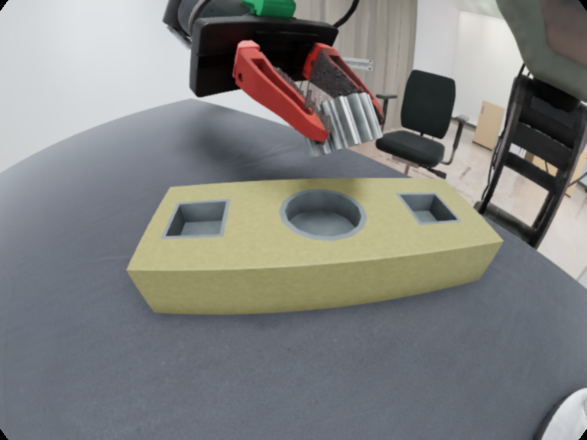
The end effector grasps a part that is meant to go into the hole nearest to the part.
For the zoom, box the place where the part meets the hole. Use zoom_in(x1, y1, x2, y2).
zoom_in(240, 70, 430, 260)
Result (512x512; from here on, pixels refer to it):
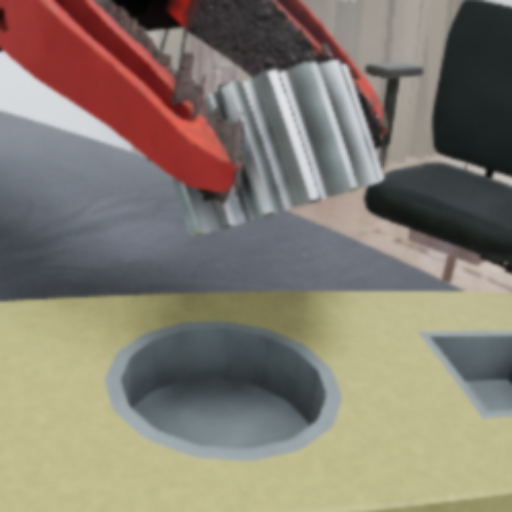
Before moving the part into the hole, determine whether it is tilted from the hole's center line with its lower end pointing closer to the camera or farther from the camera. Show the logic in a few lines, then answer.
If it were straight, the part would be seen about 70° from end-on
It's seen about 89° from end-on
Its back end leans 89 - 70 = 19° farther from the camera, so its lower end points closer to the camera
Answer: Closer
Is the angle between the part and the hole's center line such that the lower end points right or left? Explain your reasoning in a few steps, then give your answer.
Lower end at (287, 207)
20 mm back along its center line: (257, 116)
If it were straight, that would be at (296, 114)
The difference has a component of 39.0 px left
At about 4.95 px/mm, that's 39.0 / 4.95 = 7.9 mm
Its back end leans asin(7.9 / 20) = 23° that way, so its lower end points right
Answer: Right
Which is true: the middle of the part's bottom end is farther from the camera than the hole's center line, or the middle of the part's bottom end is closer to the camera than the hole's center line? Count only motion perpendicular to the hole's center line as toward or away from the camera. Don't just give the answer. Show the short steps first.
Lower end at (287, 207), hole at (224, 381)
Gap along the axis ≈ 36.4 mm
Pushed straight in, it lands at (269, 354)
Its miss has a component of 32.1 px farther from the camera
Scale that way ≈ 2.44 px/mm
Offset = 32.1 / 2.44 = 13.2 mm
Answer: Farther
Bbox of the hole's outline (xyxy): [121, 328, 326, 448]
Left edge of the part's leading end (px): (191, 236)
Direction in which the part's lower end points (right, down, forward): [0.32, 0.92, 0.24]
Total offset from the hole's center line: 16.2 mm
